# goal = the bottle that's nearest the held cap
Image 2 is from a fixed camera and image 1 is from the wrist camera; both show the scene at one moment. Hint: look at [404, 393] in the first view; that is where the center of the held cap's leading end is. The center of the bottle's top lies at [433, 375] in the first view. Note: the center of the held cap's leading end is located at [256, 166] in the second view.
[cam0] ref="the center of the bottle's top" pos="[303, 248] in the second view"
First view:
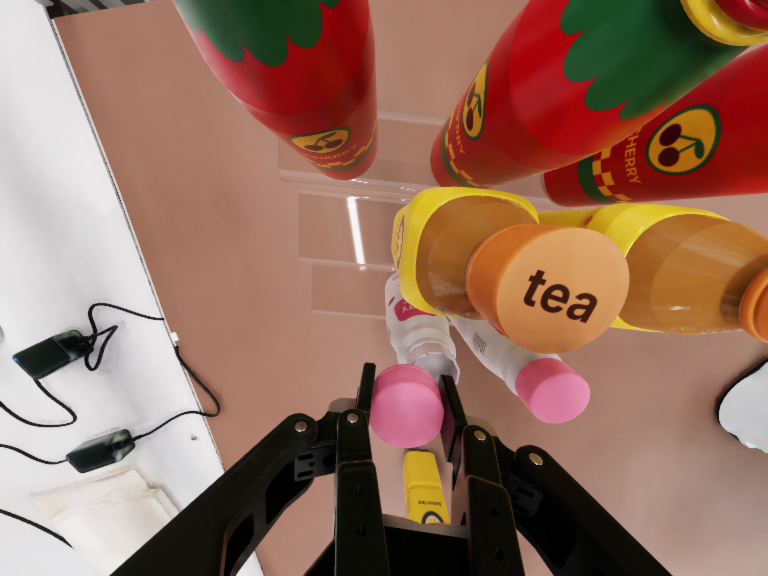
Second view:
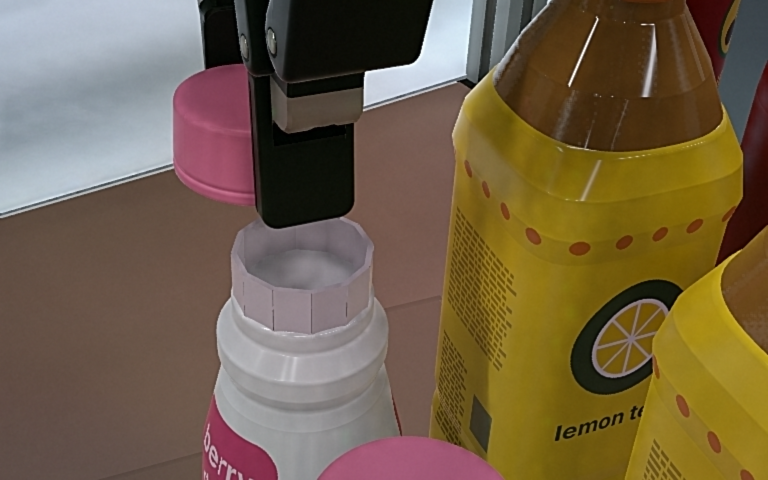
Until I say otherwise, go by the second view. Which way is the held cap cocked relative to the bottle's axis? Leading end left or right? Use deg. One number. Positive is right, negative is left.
-2
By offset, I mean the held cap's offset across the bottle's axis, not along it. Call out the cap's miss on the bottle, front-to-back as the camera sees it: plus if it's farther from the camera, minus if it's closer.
+16.5 mm
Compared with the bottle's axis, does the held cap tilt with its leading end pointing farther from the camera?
No
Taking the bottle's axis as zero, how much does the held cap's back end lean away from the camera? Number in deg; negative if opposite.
4
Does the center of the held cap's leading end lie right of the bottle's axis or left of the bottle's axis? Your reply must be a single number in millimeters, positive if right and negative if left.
-10.7
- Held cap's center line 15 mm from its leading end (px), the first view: [405, 411]
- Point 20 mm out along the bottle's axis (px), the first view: [441, 397]
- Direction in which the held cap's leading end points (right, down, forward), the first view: [0.03, -0.21, 0.98]
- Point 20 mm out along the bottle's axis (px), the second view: [303, 178]
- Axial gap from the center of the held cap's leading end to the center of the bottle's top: 12.7 mm
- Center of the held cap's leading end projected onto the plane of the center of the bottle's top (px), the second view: [258, 209]
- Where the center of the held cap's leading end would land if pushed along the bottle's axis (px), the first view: [402, 380]
